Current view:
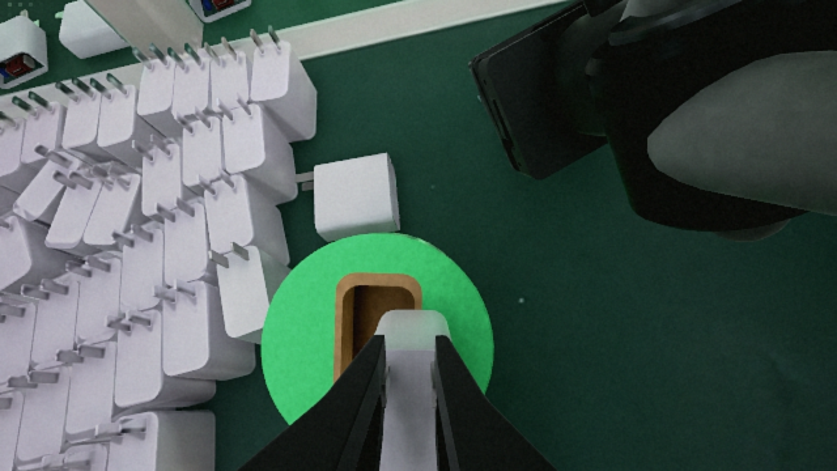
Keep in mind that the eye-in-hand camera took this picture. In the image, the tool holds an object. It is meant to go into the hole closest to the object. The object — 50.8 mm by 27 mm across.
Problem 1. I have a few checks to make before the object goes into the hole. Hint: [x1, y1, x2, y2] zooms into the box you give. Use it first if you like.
[220, 141, 550, 471]
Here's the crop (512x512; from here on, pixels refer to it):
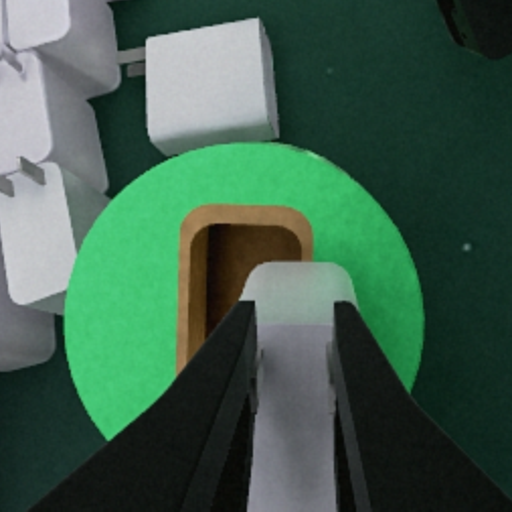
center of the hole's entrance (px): [243, 324]
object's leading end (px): [299, 360]
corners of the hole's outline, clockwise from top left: [190, 222], [302, 225], [296, 426], [185, 422]
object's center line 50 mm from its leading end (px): [294, 460]
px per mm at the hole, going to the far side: 3.7
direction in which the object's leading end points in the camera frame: [0.00, -0.04, 1.00]
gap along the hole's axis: 8.7 mm
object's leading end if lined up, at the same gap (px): [240, 334]
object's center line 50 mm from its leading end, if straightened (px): [295, 452]
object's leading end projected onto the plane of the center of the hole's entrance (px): [299, 349]
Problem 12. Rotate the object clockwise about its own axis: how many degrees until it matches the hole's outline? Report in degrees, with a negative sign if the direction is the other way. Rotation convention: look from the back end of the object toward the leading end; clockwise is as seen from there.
1
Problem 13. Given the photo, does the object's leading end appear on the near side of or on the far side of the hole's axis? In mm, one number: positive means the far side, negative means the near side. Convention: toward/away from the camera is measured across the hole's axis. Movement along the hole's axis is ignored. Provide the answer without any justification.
4.0
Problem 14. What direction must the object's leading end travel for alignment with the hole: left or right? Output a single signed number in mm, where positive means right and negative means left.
-15.9
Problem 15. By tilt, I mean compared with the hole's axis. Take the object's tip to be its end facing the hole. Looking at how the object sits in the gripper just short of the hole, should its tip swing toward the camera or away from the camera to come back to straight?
Its tip should swing 2° away from the camera.
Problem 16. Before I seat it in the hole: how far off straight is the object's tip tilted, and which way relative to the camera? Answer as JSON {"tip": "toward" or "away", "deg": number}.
{"tip": "toward", "deg": 2}
